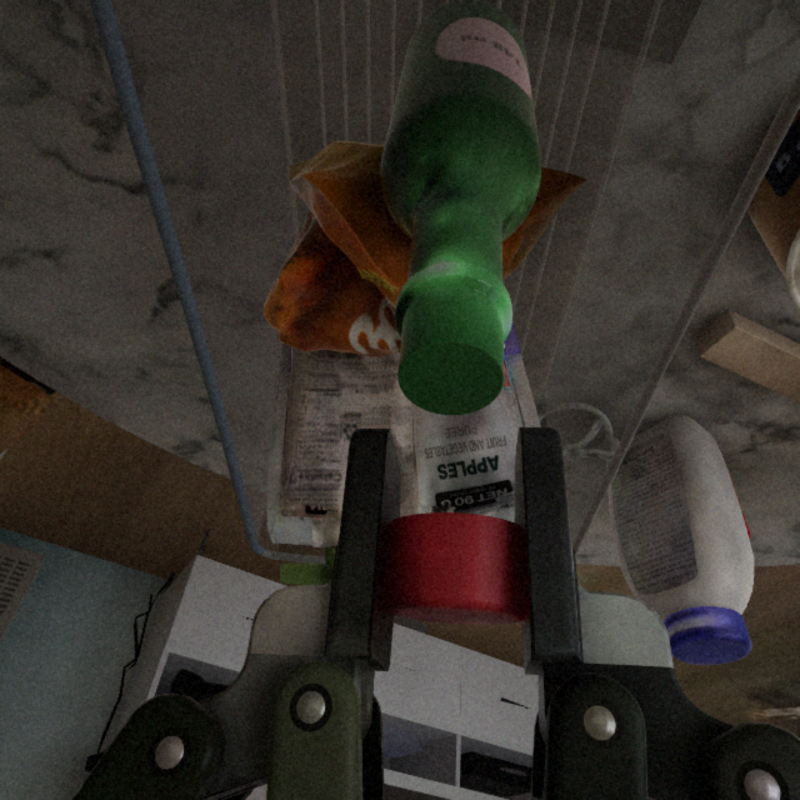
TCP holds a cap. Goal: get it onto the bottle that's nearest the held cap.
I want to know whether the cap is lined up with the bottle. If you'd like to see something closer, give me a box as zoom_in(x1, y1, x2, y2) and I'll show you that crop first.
zoom_in(180, 180, 650, 650)
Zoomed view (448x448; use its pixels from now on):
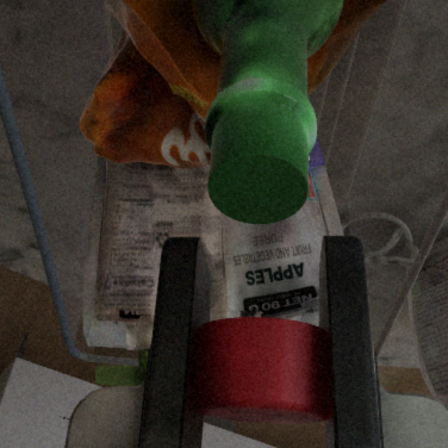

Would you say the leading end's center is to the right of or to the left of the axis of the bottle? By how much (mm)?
2 mm right

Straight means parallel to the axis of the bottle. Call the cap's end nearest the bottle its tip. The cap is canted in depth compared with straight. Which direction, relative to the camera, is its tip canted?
Toward the camera

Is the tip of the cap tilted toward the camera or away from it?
toward

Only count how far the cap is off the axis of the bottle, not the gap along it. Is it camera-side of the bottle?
No.

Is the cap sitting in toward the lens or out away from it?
out

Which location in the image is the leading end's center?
[262, 334]

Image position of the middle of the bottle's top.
[257, 191]

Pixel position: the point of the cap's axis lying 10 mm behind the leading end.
[260, 391]

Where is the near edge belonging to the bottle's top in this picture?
[258, 153]

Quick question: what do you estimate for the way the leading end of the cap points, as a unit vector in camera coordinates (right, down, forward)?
[0.07, -0.90, 0.43]

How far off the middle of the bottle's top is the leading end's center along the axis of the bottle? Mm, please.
31 mm

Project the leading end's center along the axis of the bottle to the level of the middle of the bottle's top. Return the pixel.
[266, 209]

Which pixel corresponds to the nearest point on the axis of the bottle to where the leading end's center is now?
[251, 317]
